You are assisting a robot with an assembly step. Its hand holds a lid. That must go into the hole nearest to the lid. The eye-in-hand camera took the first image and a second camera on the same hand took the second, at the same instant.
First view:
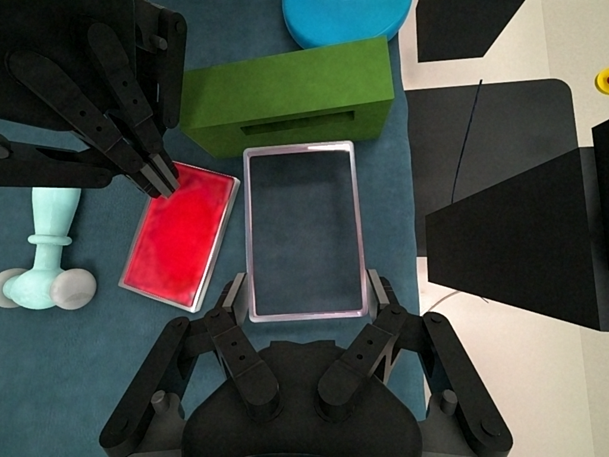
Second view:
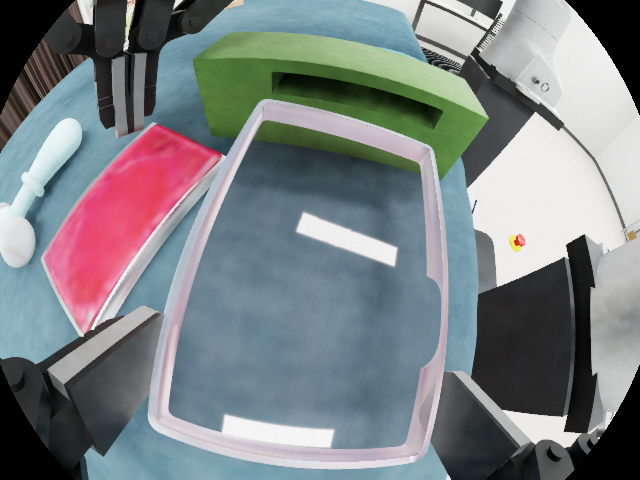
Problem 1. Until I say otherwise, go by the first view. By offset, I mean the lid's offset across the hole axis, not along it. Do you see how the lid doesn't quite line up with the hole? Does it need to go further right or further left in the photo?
It needs to go further right.
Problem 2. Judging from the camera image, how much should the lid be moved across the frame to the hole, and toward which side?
0.9 mm toward the right
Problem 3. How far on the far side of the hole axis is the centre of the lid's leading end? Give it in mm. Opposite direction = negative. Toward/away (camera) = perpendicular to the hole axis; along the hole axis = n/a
+9.9
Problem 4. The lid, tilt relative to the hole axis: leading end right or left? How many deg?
right, 1 degree
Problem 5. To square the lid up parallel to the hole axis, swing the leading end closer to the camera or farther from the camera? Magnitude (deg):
farther, 1 degree
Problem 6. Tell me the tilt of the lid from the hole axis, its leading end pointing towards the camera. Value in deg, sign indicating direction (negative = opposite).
+1
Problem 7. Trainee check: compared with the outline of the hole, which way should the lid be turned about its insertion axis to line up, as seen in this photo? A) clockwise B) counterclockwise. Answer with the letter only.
B
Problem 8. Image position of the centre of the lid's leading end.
[298, 147]
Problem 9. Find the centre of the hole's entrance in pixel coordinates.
[297, 123]
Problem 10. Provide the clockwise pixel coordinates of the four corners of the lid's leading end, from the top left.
[243, 147], [351, 139], [349, 146], [248, 154]
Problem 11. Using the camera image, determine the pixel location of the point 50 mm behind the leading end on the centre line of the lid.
[301, 211]
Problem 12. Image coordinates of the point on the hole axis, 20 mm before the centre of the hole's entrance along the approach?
[299, 149]
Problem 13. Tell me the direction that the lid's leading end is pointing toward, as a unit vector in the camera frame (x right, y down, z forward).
[-0.06, -0.99, 0.11]
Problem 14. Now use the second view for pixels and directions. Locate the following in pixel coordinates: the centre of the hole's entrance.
[358, 96]
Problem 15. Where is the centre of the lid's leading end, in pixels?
[348, 126]
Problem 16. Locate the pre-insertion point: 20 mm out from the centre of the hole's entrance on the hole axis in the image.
[357, 119]
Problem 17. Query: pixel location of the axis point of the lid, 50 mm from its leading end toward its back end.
[334, 219]
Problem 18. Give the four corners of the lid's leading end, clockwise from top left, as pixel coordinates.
[263, 96], [432, 145], [420, 160], [263, 117]
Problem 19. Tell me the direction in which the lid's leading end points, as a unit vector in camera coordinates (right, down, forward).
[0.17, -0.89, 0.41]
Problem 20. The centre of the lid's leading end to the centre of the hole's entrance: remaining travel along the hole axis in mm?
13.2 mm
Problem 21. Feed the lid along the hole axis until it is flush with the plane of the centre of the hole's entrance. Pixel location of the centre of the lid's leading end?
[350, 111]
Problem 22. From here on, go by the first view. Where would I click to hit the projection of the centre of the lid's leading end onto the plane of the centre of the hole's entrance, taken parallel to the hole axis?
[296, 130]
